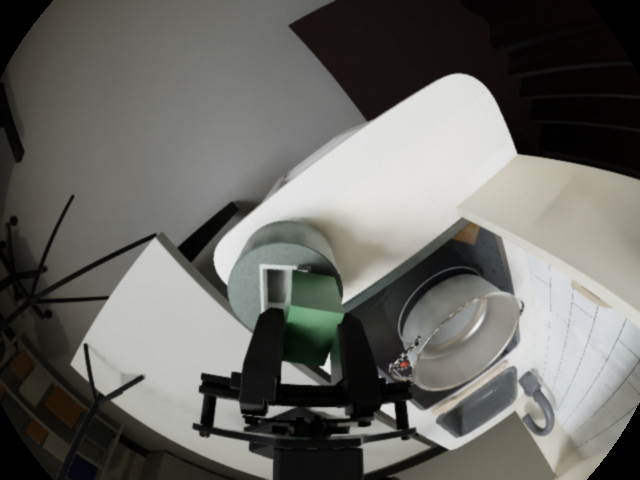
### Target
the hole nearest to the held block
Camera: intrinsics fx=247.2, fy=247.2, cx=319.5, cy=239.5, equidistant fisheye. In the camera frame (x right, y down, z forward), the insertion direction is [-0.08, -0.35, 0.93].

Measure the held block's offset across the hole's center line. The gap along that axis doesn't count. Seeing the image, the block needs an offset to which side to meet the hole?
The left

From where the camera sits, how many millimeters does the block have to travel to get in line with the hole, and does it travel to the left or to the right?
14 mm, to the left

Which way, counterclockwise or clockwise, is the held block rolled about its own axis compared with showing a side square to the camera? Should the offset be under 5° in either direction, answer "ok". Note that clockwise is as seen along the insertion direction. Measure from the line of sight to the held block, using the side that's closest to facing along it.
Clockwise

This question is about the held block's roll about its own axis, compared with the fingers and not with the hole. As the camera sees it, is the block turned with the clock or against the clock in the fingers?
with

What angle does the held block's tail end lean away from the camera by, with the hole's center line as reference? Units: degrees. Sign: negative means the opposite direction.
0

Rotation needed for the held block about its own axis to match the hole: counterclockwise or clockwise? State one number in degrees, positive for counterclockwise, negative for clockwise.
10

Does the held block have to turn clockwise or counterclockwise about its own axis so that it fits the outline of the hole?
Counterclockwise

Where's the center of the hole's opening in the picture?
(284, 297)

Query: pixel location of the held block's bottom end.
(306, 299)

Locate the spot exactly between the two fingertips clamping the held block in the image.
(308, 318)

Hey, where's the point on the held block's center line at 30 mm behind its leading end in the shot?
(308, 331)

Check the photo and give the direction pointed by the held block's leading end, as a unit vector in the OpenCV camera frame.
[-0.08, -0.34, 0.94]

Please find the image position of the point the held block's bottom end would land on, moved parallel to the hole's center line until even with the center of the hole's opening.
(306, 296)
